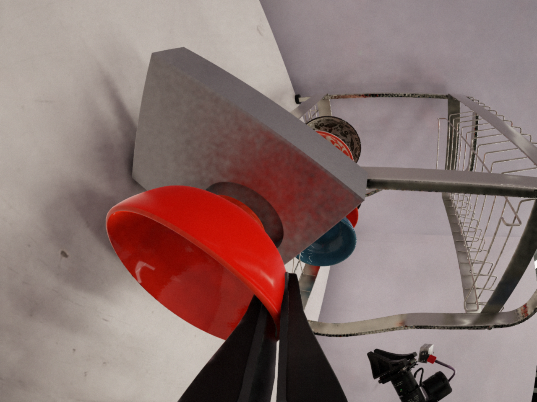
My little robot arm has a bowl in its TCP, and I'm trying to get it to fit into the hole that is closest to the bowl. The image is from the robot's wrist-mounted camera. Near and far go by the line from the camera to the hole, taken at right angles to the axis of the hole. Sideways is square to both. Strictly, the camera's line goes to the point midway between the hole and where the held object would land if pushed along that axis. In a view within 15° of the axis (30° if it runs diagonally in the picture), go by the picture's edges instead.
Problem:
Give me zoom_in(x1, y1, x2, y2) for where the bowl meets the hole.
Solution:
zoom_in(130, 120, 300, 290)
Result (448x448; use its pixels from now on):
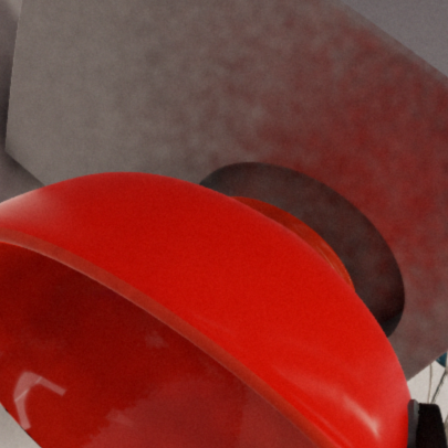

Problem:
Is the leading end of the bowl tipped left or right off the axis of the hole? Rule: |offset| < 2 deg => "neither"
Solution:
neither

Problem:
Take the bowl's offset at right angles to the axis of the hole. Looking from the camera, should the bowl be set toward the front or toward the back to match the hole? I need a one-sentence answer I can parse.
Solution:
It should be set toward the front.

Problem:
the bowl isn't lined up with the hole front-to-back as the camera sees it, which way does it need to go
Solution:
forward, toward the camera

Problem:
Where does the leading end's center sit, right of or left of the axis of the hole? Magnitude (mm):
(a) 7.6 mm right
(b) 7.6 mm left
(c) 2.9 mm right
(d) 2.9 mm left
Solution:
d

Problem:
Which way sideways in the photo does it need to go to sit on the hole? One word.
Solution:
right

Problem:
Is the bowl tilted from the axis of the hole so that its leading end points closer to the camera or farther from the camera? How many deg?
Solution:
0 deg
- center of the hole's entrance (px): [289, 267]
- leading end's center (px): [268, 275]
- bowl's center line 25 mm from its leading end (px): [216, 344]
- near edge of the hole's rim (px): [343, 196]
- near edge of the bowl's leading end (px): [307, 222]
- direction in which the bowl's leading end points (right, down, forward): [0.38, -0.57, 0.73]
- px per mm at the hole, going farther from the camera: 2.5
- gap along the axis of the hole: 4.1 mm
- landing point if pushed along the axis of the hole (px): [276, 265]
